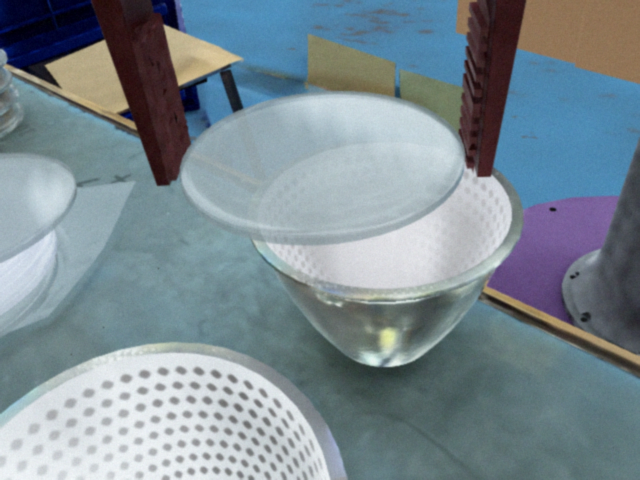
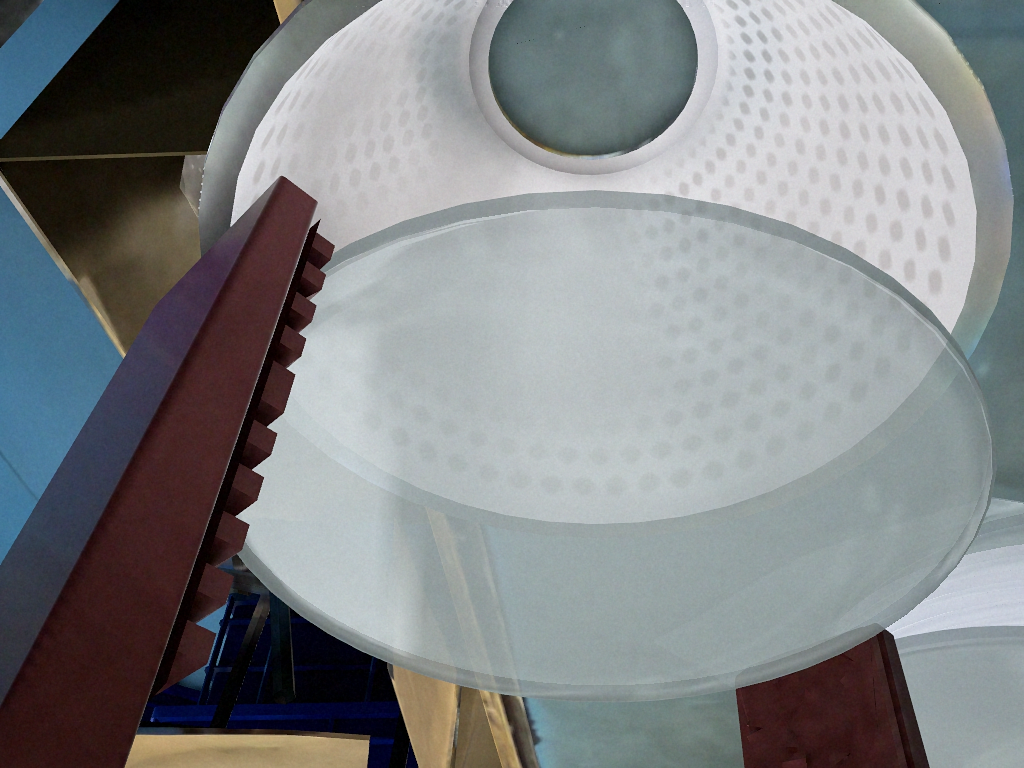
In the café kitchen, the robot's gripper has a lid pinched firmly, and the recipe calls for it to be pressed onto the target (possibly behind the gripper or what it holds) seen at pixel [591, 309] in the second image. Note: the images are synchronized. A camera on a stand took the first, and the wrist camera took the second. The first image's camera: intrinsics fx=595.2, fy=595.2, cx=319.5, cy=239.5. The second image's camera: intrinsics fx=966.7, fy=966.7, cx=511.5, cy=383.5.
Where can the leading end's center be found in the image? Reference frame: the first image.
(321, 158)
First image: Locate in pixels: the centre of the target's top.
(381, 203)
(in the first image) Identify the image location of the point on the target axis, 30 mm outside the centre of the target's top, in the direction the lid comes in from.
(380, 105)
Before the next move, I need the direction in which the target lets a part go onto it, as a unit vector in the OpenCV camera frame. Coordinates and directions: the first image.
[0.07, 0.78, 0.62]
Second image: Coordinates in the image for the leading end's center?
(585, 506)
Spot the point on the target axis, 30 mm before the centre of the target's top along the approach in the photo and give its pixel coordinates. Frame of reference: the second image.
(590, 566)
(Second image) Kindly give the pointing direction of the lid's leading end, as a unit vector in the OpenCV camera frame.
[0.06, -0.71, 0.70]
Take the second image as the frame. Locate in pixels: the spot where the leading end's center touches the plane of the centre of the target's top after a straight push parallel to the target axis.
(585, 470)
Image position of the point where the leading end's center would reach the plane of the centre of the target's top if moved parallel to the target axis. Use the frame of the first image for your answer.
(322, 173)
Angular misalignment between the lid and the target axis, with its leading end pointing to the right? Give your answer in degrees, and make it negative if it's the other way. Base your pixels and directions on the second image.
0
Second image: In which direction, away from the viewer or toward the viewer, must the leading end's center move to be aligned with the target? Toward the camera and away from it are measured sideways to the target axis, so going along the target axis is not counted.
Toward
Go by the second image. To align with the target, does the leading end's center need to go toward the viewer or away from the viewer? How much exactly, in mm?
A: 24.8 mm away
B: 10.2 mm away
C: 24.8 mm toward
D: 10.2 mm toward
C
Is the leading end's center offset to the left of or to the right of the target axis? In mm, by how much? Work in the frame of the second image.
0.5 mm left
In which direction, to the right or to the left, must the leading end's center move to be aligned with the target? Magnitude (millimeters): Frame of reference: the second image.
0.5 mm right
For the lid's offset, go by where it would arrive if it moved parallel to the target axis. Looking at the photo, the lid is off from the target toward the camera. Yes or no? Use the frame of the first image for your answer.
No
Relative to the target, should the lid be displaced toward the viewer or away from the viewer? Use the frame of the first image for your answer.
Toward the viewer
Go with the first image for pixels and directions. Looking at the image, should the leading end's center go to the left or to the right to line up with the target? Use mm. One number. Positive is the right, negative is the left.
17.1
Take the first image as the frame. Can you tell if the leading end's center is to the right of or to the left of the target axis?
Left
